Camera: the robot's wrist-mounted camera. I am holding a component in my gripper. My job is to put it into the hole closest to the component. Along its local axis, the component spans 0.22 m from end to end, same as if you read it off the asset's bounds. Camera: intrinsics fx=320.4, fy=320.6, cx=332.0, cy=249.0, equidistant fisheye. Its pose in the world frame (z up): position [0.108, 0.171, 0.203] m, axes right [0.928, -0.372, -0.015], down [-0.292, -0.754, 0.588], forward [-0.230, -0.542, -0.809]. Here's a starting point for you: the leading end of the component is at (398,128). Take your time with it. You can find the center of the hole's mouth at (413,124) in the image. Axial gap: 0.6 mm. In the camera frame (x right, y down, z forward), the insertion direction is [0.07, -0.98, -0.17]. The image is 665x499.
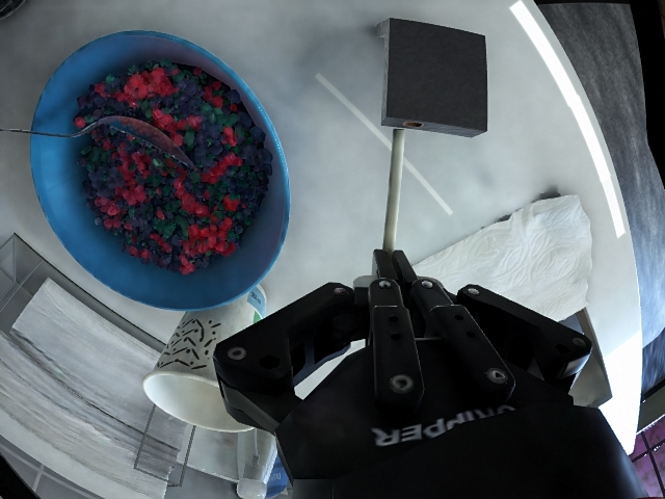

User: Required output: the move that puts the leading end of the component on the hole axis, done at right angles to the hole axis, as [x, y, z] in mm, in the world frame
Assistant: [5.7, 2.1, 8.9]

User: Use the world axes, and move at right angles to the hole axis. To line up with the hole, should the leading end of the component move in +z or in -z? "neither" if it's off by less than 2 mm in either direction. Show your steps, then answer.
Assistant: Move right ≈ 6.4 mm, along [0.92, -0.33, 0.21]
Move away from the camera ≈ -8.7 mm, along [0.02, -0.49, -0.87]
z: 6.4 × 0.21 + -8.7 × -0.87 = 8.9 mm
Answer: +z

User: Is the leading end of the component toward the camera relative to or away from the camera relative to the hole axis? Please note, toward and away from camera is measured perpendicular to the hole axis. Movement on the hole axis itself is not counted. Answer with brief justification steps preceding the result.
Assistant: Leading end at (398,128), hole at (413,124)
Gap along the axis ≈ 0.6 mm
Pushed straight in, it lands at (399,127)
Its miss has a component of 4.3 px away from the camera
Scale that way ≈ 0.49 px/mm
Offset = 4.3 / 0.49 = 8.8 mm
Answer: Away

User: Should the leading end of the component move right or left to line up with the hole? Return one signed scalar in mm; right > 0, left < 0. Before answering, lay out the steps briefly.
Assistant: Leading end at (398,128), hole at (413,124)
Gap along the axis ≈ 0.6 mm
Pushed straight in, it lands at (399,127)
Its miss has a component of 14.0 px left
Scale that way ≈ 2.21 px/mm
Offset = 14.0 / 2.21 = 6.3 mm
Answer: 6.3

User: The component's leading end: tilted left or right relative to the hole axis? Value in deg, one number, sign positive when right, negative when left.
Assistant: 1

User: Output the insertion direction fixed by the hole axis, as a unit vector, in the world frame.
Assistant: [0.39, 0.81, -0.44]

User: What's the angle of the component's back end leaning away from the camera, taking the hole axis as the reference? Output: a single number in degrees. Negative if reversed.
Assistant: 14

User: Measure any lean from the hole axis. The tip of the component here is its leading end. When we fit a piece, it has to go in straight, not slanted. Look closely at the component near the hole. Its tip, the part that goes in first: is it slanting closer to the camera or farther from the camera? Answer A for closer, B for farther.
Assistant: A

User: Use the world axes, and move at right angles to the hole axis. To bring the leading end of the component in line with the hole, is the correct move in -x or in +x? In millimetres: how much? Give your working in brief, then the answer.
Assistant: Move right ≈ 6.4 mm, along [0.92, -0.33, 0.21]
Move away from the camera ≈ -8.7 mm, along [0.02, -0.49, -0.87]
x: 6.4 × 0.92 + -8.7 × 0.02 = 5.7 mm
Answer: 5.7 mm +x

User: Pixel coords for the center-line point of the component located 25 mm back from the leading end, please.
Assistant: (394,180)

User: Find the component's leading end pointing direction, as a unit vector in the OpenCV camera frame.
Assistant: [0.03, -0.92, -0.40]

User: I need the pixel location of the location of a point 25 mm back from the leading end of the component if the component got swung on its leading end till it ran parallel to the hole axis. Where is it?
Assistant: (395,181)
